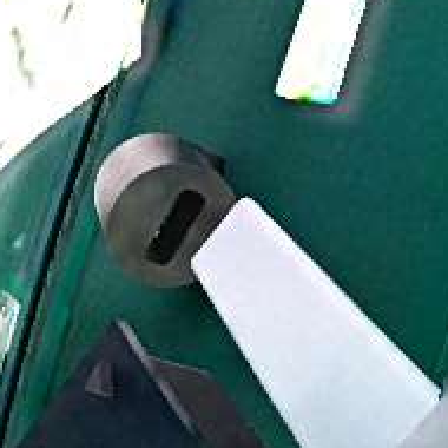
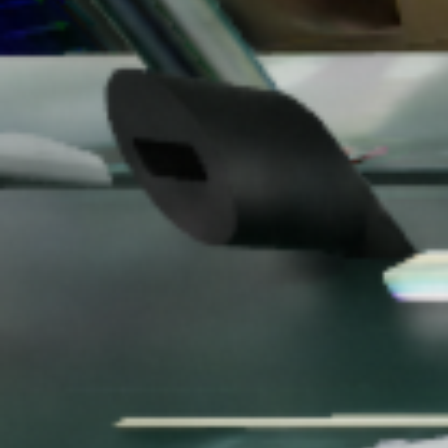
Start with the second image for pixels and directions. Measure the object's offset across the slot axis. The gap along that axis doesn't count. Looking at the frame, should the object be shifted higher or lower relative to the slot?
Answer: Higher
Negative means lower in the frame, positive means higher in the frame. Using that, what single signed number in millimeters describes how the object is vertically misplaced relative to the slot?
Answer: -4 mm
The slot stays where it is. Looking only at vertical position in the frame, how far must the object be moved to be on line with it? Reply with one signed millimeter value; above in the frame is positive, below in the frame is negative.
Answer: +4 mm
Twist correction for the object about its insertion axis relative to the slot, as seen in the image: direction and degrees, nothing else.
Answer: counterclockwise 8°
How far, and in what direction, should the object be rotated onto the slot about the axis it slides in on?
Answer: 8 degrees counterclockwise
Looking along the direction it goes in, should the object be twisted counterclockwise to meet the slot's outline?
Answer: Yes.
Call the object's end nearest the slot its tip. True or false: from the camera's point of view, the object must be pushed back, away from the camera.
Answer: True
